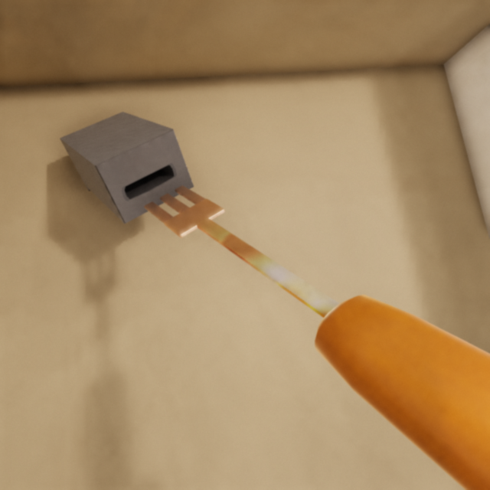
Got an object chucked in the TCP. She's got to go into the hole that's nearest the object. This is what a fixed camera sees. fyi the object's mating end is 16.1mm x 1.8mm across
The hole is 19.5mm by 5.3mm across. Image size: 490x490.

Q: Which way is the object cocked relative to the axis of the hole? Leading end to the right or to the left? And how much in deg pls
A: left, 1°
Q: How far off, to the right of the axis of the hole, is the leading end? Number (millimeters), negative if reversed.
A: -0.6
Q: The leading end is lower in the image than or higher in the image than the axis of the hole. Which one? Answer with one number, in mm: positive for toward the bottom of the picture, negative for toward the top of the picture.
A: 1.5
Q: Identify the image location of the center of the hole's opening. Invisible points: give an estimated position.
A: [149, 182]
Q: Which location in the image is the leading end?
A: [163, 196]
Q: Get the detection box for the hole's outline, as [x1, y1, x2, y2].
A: [124, 165, 173, 199]
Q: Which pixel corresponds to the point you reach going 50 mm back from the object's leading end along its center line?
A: [250, 251]
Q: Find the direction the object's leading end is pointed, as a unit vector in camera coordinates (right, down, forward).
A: [-0.58, -0.36, 0.73]
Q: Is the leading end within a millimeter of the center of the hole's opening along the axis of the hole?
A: no
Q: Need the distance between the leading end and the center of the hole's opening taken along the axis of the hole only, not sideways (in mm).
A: 13.1 mm
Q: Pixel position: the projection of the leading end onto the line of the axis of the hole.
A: [164, 191]
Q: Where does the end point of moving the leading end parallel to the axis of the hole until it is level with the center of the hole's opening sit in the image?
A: [149, 186]
